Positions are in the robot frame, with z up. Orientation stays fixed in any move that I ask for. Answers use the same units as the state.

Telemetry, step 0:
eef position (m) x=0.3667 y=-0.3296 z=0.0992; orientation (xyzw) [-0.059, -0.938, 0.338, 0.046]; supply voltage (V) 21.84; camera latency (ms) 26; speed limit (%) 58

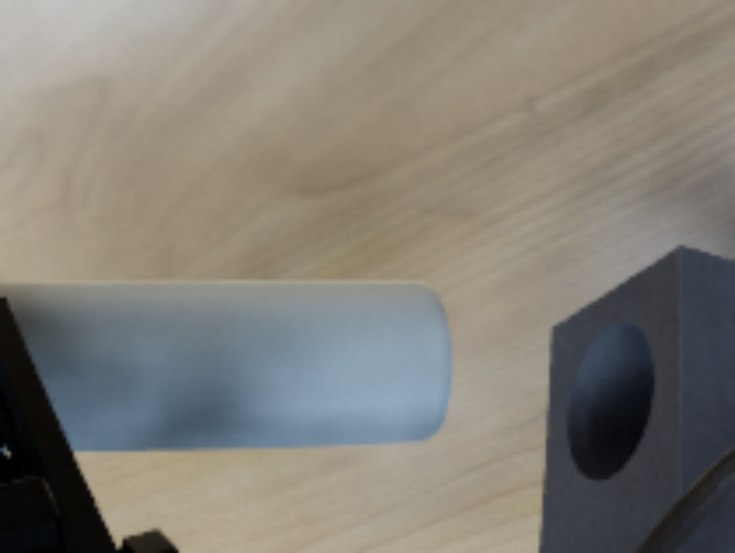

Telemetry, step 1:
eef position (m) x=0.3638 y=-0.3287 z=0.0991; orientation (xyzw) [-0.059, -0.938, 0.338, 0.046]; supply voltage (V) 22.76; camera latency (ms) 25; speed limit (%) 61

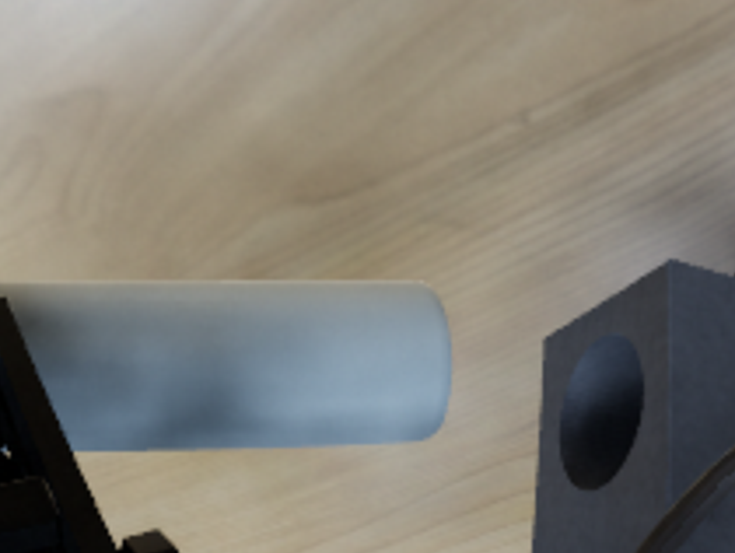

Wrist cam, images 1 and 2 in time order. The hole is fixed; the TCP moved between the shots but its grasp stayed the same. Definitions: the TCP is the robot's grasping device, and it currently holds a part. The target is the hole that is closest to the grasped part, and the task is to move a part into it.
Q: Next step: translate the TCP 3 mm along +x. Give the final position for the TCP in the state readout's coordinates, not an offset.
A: x=0.3668 y=-0.3287 z=0.0991
